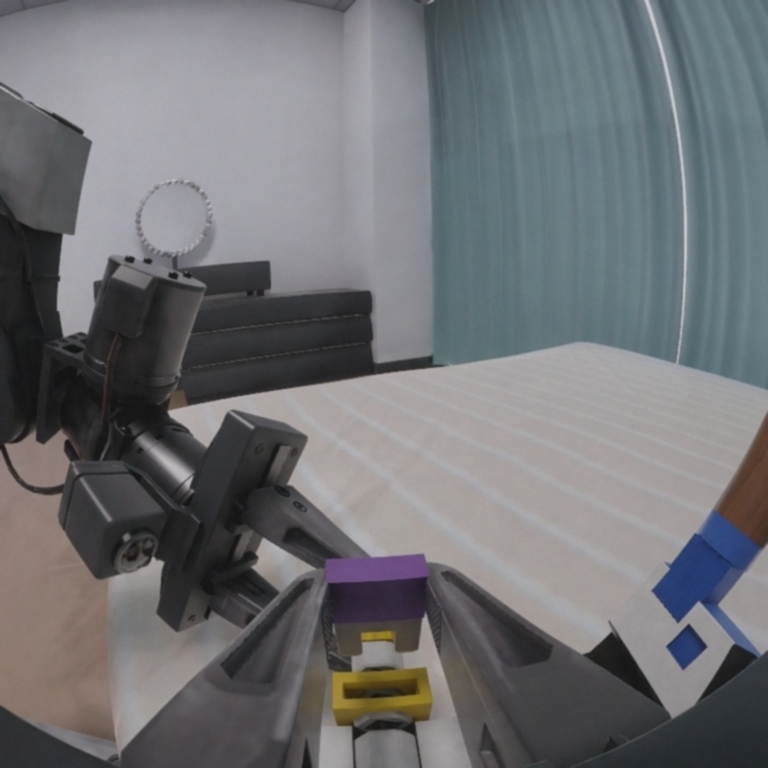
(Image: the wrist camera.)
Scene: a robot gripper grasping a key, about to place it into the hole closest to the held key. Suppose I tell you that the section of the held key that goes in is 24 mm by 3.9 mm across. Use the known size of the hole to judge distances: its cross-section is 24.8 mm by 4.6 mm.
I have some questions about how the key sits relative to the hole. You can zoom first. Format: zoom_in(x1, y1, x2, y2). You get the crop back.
zoom_in(240, 500, 490, 750)
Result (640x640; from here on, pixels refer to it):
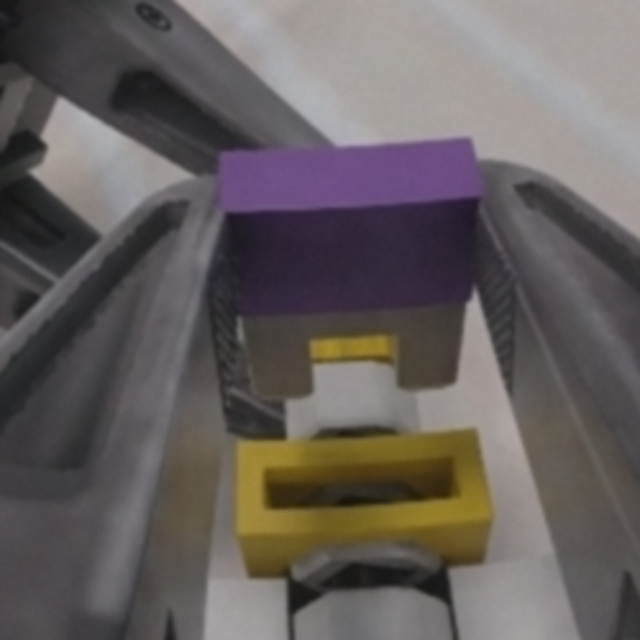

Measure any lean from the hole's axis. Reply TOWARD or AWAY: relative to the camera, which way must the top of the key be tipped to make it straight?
AWAY

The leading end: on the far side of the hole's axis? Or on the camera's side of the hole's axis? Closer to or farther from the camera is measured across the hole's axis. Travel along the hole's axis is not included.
far side
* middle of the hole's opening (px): (361,484)
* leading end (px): (355,390)
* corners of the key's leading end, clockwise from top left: (261,385), (445,373), (448,391), (262,403)
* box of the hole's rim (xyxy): [263, 456, 461, 508]
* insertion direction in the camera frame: [0.01, 0.96, 0.29]
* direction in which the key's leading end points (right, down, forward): [0.00, 0.94, 0.35]

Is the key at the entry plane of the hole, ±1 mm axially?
no
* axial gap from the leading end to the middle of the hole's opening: 14.9 mm
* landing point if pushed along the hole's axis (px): (357,445)
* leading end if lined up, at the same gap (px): (359,432)
